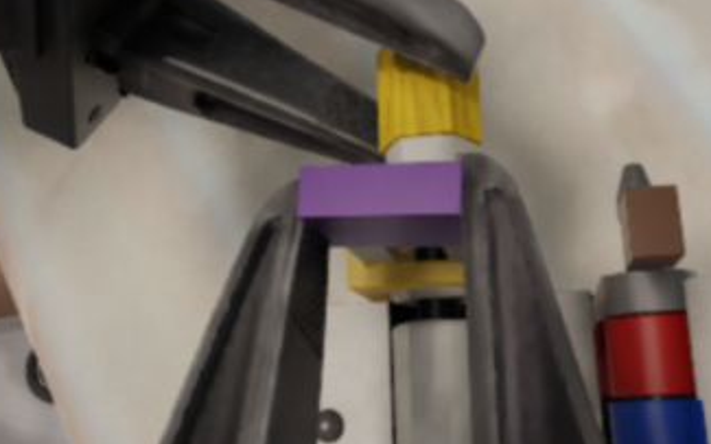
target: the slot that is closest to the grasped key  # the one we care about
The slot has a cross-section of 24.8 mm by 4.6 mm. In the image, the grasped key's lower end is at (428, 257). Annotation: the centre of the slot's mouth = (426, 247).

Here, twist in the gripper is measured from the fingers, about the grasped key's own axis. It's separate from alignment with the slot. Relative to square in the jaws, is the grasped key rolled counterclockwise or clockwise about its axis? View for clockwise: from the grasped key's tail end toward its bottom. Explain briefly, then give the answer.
Across its bottom, its midline runs from (370, 257) to (487, 256)
Square in the fingers, that would run from (371, 263) to (487, 250)
So it's rolled about 6° clockwise
=> clockwise

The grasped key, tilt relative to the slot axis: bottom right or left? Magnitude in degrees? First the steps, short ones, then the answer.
Bottom at (428, 257)
30 mm back along its center line: (396, 213)
If it were straight, that would be at (399, 224)
The difference has a component of 3.4 px left
At about 6.33 px/mm, that's 3.4 / 6.33 = 0.5 mm
Its tail end leans asin(0.5 / 30) = 1° that way, so its bottom points right
=> 1° right

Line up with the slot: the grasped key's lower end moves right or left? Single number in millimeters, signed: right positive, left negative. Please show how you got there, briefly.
Bottom at (428, 257), slot at (426, 247)
Gap along the axis ≈ 3.4 mm
Pushed straight in, it lands at (431, 260)
Its miss has a component of 4.8 px right
Scale that way ≈ 5.1 px/mm
Offset = 4.8 / 5.1 = 0.9 mm
=> -0.9

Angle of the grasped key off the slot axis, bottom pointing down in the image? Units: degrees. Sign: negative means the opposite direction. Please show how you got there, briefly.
Bottom at (428, 257)
30 mm back along its center line: (396, 213)
If it were straight, that would be at (399, 224)
The difference has a component of 11.6 px up in the image
At about 6.29 px/mm, that's 11.6 / 6.29 = 1.8 mm
Its tail end leans asin(1.8 / 30) = 3° that way, so its bottom points down in the image
=> 3

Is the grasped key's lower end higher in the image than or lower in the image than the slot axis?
lower

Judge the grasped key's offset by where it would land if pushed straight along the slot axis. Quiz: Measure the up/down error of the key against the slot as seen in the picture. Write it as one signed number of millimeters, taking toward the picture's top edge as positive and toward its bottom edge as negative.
-2.4 mm
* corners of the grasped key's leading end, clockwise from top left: (371, 250), (487, 249), (487, 263), (370, 264)
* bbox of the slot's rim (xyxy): [364, 227, 491, 267]
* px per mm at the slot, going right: 5.1
